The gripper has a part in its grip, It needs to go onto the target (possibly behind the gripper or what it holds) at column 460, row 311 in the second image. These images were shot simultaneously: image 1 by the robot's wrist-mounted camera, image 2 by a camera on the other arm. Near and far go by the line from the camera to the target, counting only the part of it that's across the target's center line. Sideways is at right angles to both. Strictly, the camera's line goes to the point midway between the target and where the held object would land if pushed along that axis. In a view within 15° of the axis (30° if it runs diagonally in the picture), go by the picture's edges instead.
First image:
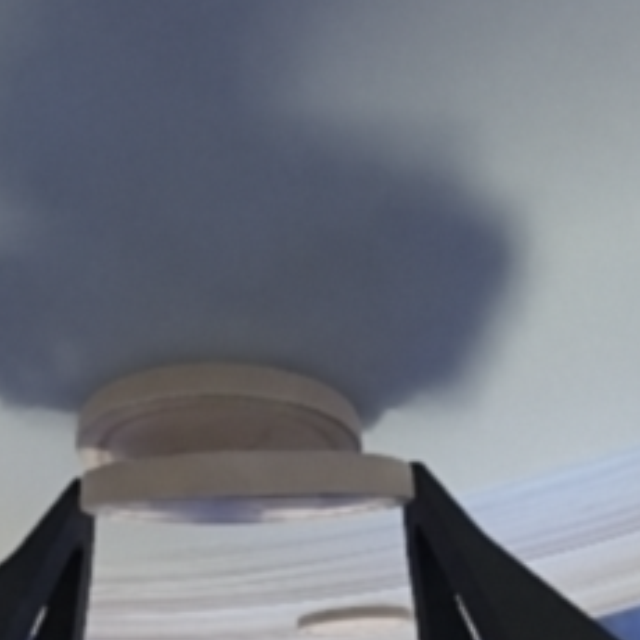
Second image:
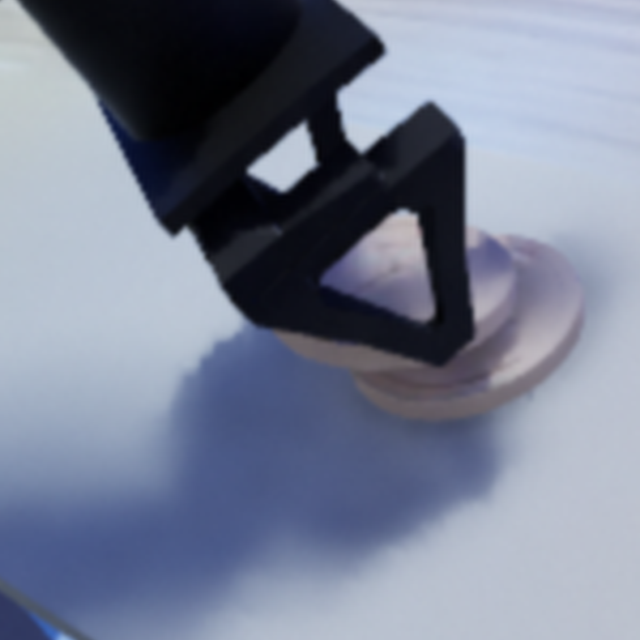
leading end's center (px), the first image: (246, 478)
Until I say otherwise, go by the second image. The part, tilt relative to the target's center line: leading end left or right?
left
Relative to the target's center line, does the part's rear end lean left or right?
right
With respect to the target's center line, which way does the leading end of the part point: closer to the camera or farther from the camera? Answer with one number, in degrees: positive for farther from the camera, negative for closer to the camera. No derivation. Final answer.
-4.9
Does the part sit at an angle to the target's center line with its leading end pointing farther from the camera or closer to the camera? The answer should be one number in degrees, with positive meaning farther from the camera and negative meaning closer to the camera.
-4.9
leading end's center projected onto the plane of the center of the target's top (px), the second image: (401, 326)
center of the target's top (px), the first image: (218, 464)
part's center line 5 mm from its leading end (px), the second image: (391, 284)
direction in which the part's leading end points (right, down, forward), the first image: [0.00, -0.90, 0.44]
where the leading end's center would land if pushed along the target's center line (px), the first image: (246, 435)
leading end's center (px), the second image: (391, 298)
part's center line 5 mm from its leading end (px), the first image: (246, 498)
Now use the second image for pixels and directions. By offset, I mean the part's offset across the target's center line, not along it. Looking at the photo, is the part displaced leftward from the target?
Yes
